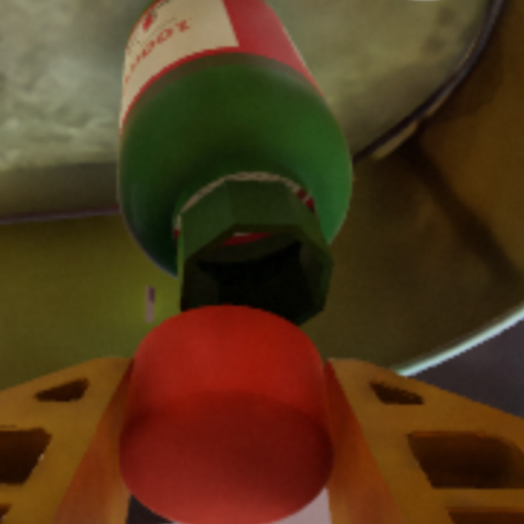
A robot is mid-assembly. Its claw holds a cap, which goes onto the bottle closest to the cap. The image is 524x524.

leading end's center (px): x=227, y=374

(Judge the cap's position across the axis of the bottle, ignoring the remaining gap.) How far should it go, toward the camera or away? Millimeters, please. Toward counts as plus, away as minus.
+13 mm

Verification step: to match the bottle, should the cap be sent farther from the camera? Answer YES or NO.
NO
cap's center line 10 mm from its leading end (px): x=225, y=436

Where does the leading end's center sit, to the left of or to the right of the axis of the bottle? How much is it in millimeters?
left, 6 mm
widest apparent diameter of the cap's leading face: 191 px
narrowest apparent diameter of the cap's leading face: 134 px
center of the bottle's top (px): x=255, y=286

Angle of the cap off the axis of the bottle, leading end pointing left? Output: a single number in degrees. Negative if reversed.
-7
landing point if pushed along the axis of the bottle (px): x=225, y=360
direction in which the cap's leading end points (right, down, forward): [0.00, -0.48, 0.88]
